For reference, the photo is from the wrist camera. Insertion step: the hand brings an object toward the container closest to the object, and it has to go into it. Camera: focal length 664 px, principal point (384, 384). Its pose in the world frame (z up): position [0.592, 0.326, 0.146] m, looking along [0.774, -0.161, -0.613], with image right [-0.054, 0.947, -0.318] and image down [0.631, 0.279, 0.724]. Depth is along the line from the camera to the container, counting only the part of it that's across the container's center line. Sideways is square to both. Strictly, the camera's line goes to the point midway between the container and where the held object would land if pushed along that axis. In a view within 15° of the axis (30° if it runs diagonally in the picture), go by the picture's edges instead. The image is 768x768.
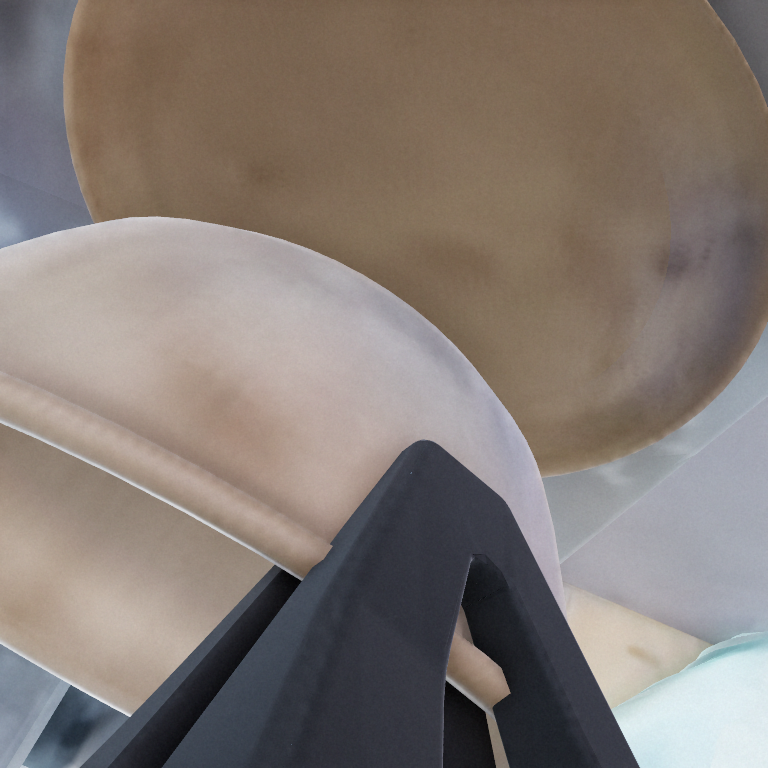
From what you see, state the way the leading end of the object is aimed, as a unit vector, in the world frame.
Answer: [0.00, 0.05, -1.00]

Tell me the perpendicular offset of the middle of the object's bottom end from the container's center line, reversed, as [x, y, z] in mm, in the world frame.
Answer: [-32.2, 12.8, 0.0]

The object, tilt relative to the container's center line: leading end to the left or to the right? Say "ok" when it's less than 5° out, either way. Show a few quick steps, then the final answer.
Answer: Leading end at (295, 418)
50 mm back along its center line: (166, 631)
If it were straight, that would be at (180, 637)
The difference has a component of 14.8 px to the left
At about 5.8 px/mm, that's 14.8 / 5.8 = 2.6 mm
Its tail end leans asin(2.6 / 50) = 3° that way, so its leading end points to the right
=> ok

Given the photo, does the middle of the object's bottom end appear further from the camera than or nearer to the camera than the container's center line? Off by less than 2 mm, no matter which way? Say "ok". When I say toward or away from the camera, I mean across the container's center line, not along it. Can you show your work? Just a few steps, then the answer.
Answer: Leading end at (295, 418), container at (386, 267)
Gap along the axis ≈ 19.1 mm
Pushed straight in, it lands at (327, 358)
Its miss has a component of 106.6 px further from the camera
Scale that way ≈ 3.09 px/mm
Offset = 106.6 / 3.09 = 34.5 mm
=> further

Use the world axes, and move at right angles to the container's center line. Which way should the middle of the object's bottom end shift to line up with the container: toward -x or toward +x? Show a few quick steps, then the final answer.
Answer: Move to the right ≈ 2.2 mm, along [0.31, 0.95, 0.00]
Move further from the camera ≈ -34.5 mm, along [0.95, -0.31, 0.00]
x: 2.2 × 0.31 + -34.5 × 0.95 = -32.1 mm
=> -x

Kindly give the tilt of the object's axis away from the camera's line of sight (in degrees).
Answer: 59°

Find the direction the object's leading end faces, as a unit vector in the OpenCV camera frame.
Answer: [0.37, -0.71, 0.61]

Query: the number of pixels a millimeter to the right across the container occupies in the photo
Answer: 5.1

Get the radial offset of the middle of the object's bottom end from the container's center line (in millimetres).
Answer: 34.6 mm
